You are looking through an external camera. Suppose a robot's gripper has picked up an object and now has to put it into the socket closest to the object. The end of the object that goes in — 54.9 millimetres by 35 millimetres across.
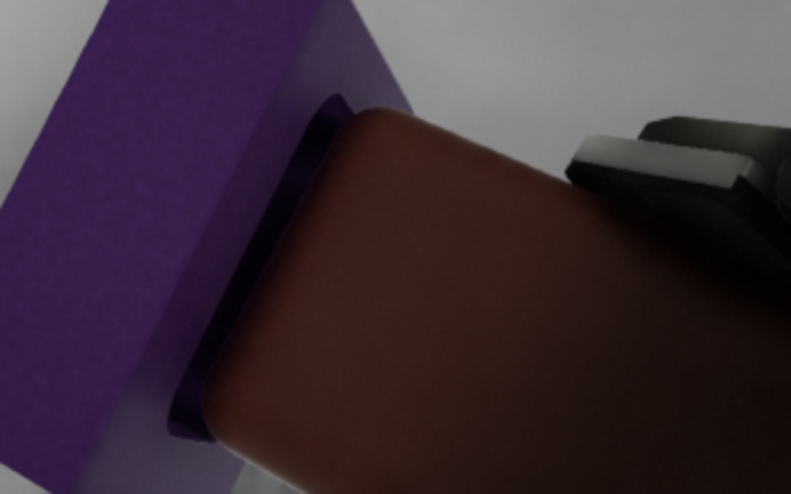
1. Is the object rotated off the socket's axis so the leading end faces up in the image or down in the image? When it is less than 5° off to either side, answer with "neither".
neither
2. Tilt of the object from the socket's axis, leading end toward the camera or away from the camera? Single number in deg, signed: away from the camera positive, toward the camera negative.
+1
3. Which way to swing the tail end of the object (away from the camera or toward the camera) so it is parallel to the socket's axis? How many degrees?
Away, 1°
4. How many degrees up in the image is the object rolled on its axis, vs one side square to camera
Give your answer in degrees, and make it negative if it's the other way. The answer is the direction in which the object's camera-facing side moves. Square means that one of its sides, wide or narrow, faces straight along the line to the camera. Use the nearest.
+5
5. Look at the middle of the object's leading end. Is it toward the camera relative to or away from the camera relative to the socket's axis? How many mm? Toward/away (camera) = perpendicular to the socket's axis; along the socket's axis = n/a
Toward, 1.7 mm
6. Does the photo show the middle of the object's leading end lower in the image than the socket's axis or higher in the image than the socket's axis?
Higher
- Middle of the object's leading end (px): (289, 269)
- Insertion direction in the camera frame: [-0.85, -0.38, 0.37]
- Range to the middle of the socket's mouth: 21.2 cm
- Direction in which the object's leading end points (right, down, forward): [-0.83, -0.39, 0.40]
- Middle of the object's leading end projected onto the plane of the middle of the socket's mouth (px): (276, 263)
